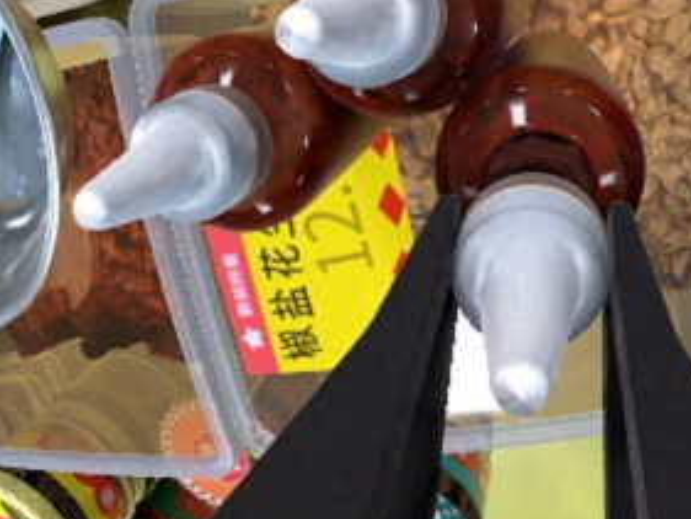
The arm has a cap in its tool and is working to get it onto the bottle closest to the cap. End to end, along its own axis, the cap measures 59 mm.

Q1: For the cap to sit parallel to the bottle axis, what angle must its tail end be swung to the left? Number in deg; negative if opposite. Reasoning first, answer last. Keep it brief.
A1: Leading end at (533, 241)
50 mm back along its center line: (524, 366)
If it were straight, that would be at (517, 361)
The difference has a component of 7.5 px to the right
At about 7.56 px/mm, that's 7.5 / 7.56 = 1.0 mm
Its tail end leans asin(1.0 / 50) = 1° that way, so its leading end points to the left
Answer: 1
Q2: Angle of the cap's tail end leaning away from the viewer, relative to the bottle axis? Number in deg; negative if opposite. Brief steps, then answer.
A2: If it were straight, the cap would be seen about 19° from end-on
It's seen about 20° from end-on
Its tail end leans 20 - 19 = 1° away from the viewer, so its leading end points toward the viewer
Answer: 1
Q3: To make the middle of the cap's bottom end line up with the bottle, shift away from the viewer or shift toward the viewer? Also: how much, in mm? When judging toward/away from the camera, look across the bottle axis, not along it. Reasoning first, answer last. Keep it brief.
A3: Leading end at (533, 241), bottle at (534, 210)
Gap along the axis ≈ 3.1 mm
Pushed straight on, it lands at (534, 236)
Its miss has a component of 25.6 px away from the viewer
Scale that way ≈ 4.86 px/mm
Offset = 25.6 / 4.86 = 5.3 mm
Answer: Toward, 5.3 mm
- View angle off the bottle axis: 17°
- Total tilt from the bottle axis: 1°
